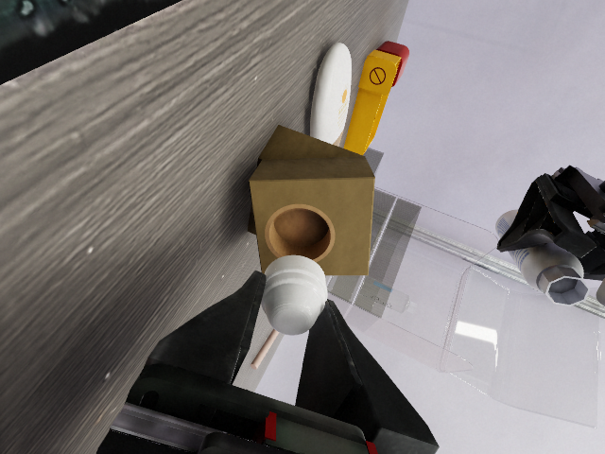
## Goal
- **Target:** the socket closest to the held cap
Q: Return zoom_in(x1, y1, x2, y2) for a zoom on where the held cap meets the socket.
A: zoom_in(200, 180, 380, 360)
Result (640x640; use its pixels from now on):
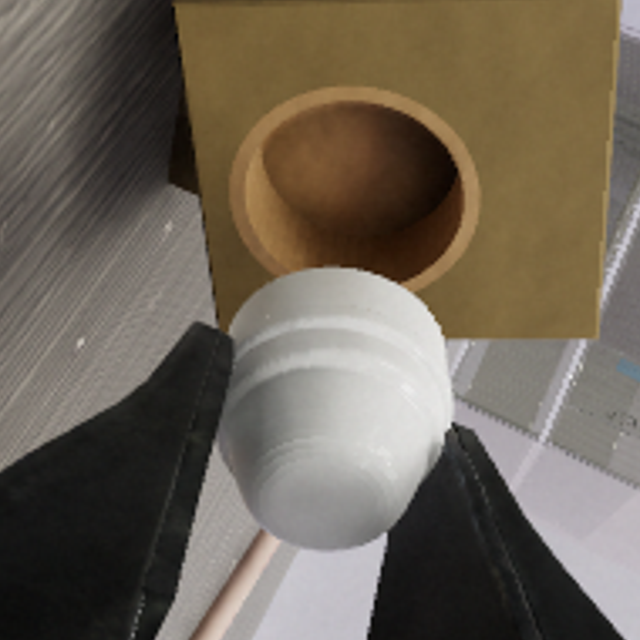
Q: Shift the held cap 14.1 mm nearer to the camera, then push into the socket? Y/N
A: Yes. It's already straight, so go ahead.
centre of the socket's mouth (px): (354, 200)
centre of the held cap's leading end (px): (335, 356)
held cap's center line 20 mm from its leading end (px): (327, 449)
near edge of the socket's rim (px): (366, 101)
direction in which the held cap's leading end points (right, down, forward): [0.04, -0.48, 0.88]
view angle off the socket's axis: 30.2 deg
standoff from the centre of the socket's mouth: 24.0 mm
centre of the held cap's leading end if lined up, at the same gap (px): (343, 281)
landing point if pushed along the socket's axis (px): (346, 269)
